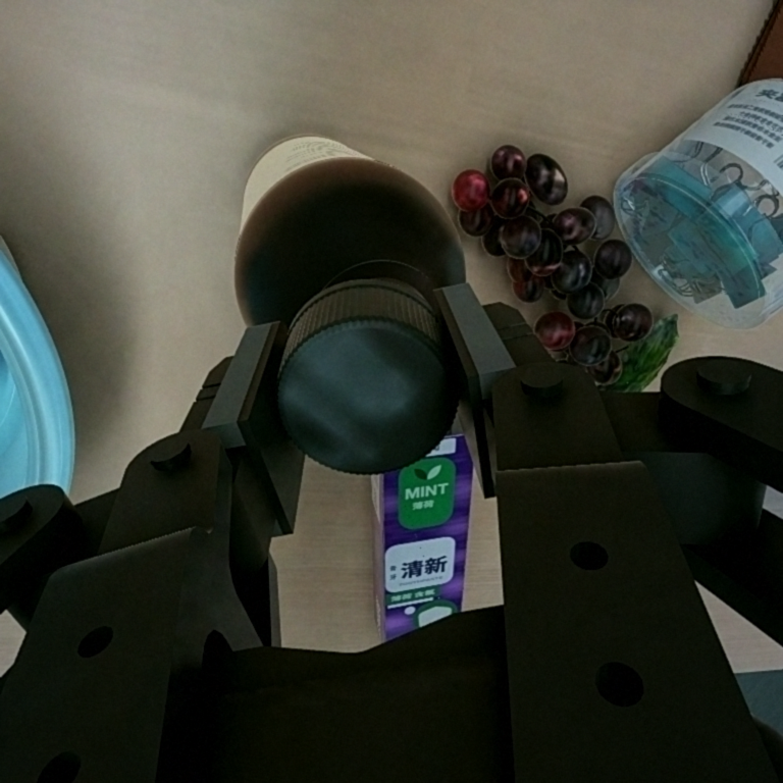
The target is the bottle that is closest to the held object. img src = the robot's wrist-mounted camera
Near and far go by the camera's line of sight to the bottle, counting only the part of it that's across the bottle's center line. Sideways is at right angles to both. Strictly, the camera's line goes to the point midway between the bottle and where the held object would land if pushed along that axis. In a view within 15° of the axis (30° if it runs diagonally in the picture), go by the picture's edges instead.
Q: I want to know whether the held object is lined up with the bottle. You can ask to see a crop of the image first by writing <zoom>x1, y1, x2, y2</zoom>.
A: <zoom>140, 120, 460, 440</zoom>
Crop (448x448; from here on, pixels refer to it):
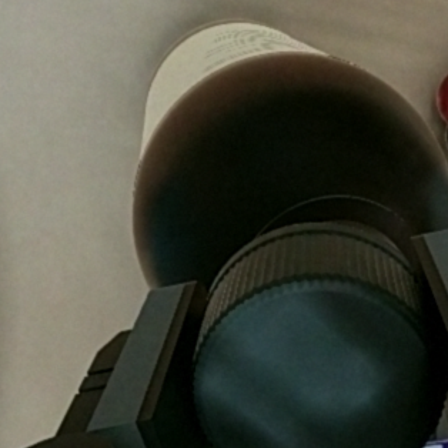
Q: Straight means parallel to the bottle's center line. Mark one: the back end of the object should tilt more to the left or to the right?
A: right
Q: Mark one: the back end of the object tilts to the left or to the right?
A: left
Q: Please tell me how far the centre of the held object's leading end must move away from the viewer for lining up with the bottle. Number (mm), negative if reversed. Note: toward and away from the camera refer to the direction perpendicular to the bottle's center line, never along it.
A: 5.7
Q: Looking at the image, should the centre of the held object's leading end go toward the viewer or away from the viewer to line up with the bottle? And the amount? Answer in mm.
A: away, 5.7 mm
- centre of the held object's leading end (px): (318, 332)
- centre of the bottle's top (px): (335, 295)
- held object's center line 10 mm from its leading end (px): (319, 367)
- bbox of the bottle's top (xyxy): [236, 198, 430, 381]
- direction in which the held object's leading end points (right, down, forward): [-0.05, -0.49, 0.87]
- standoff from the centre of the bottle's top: 20.7 mm
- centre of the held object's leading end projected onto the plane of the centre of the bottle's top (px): (294, 279)
